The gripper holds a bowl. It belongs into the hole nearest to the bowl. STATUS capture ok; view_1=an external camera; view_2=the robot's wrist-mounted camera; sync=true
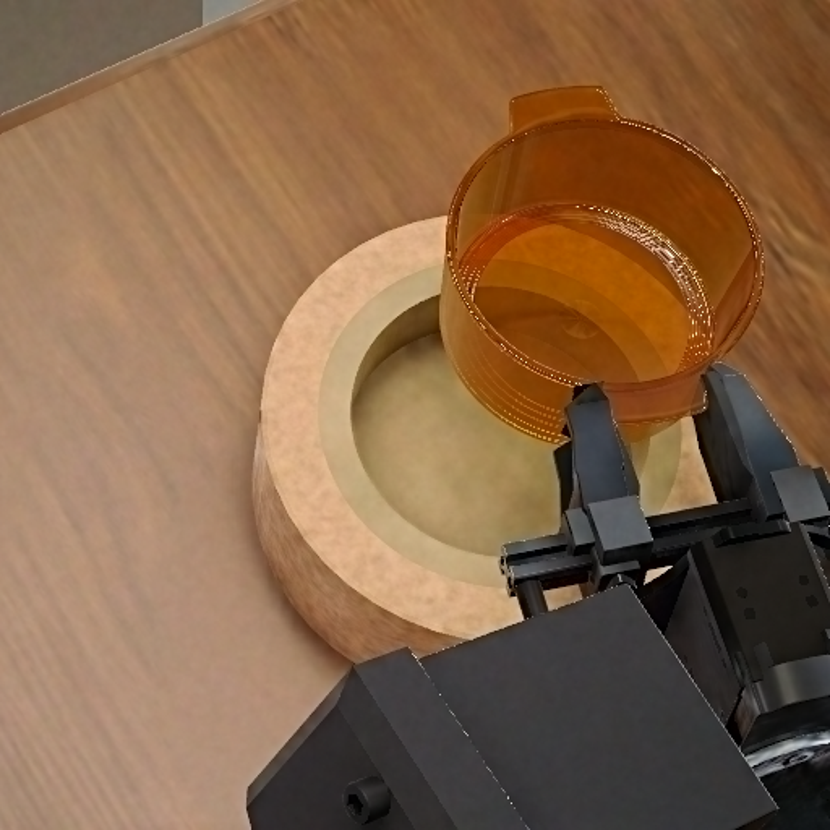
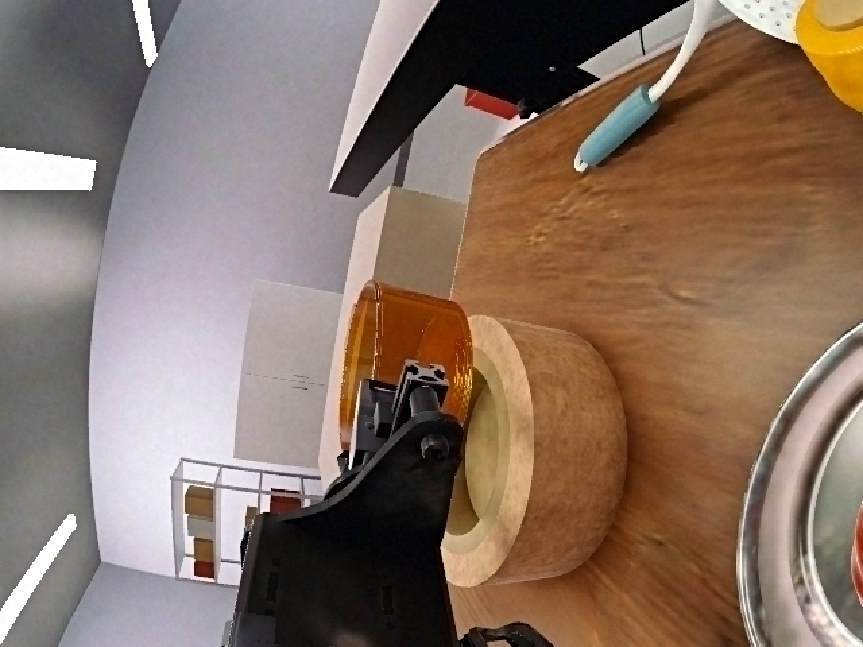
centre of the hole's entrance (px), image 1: (501, 417)
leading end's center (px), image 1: (579, 322)
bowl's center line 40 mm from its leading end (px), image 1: (606, 248)
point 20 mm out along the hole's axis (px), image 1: (512, 384)
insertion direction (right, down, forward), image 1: [-0.12, 0.44, 0.89]
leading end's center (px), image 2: (438, 381)
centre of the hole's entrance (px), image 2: (456, 450)
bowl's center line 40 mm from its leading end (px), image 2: (355, 371)
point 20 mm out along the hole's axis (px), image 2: (416, 447)
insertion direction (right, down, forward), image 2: [0.93, 0.16, 0.32]
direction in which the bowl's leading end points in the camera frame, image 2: [0.94, 0.16, 0.31]
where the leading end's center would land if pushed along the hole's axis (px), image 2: (461, 384)
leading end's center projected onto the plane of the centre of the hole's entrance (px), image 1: (572, 343)
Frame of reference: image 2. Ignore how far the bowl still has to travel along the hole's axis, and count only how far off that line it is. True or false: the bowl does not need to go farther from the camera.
True
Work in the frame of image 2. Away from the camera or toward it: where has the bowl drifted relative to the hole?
Away from it
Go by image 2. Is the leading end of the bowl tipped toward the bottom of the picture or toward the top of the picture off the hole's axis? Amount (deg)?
0 deg
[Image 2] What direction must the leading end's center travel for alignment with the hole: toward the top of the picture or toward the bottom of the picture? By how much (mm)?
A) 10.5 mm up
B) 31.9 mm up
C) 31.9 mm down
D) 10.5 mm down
C
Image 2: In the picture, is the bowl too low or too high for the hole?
It's too high in the picture.
